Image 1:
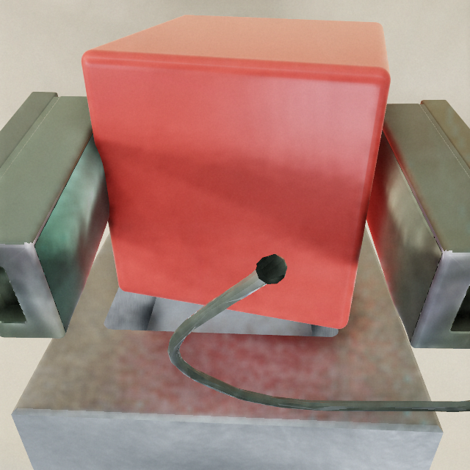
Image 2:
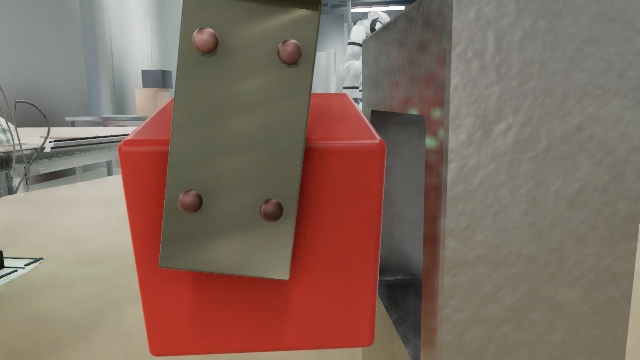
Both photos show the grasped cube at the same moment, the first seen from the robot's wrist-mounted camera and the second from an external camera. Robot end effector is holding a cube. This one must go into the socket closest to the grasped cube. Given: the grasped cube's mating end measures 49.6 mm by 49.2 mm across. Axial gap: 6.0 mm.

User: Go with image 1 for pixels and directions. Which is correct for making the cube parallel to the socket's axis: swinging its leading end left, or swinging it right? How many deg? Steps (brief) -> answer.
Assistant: Leading end at (251, 249)
50 mm back along its center line: (256, 33)
If it were straight, that would be at (255, 33)
The difference has a component of 0.7 px right
At about 5.18 px/mm, that's 0.7 / 5.18 = 0.1 mm
Its tail end leans asin(0.1 / 50) = 0° that way
Final answer: 0 degrees
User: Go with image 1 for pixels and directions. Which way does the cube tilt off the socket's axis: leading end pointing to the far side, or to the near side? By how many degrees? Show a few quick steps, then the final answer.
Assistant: If it were straight, the cube would be seen about 56° from end-on
It's seen about 56° from end-on
Its tail end leans 56 - 56 = 0°
Final answer: 0 degrees
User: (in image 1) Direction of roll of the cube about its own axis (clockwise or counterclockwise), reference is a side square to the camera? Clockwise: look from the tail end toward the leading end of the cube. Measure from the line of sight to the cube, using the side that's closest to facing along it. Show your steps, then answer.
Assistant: Across its leading end, its midline runs from (159, 236) to (350, 263)
Square to the camera, that would run from (154, 246) to (349, 251)
So it's rolled about 12° clockwise
Final answer: Clockwise
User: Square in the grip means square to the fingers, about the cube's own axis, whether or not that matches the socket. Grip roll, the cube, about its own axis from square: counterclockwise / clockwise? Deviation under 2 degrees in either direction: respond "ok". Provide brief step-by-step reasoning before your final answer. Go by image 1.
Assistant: Across its leading end, its midline runs from (159, 236) to (350, 263)
Square in the fingers, that would run from (153, 248) to (349, 250)
So it's rolled about 13° clockwise
Final answer: Clockwise
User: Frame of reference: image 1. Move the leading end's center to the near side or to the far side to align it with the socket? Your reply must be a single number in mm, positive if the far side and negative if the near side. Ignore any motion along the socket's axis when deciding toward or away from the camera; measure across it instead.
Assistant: 2.1
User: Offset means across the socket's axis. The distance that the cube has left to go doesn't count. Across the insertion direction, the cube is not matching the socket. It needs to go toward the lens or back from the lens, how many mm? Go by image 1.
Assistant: Back from the lens, 2.1 mm.
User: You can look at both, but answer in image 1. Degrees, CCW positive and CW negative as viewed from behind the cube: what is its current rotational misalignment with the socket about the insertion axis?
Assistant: -11°
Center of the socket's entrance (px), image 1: (226, 263)
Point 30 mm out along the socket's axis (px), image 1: (225, 155)
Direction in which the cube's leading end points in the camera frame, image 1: [0.00, 0.85, 0.53]
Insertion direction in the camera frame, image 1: [0.00, 0.85, 0.53]
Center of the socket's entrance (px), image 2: (390, 218)
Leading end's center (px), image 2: (361, 205)
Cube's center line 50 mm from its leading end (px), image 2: (161, 211)
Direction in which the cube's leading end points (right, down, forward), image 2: [1.00, -0.02, 0.08]
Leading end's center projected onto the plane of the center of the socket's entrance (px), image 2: (384, 205)
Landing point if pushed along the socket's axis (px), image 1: (250, 268)
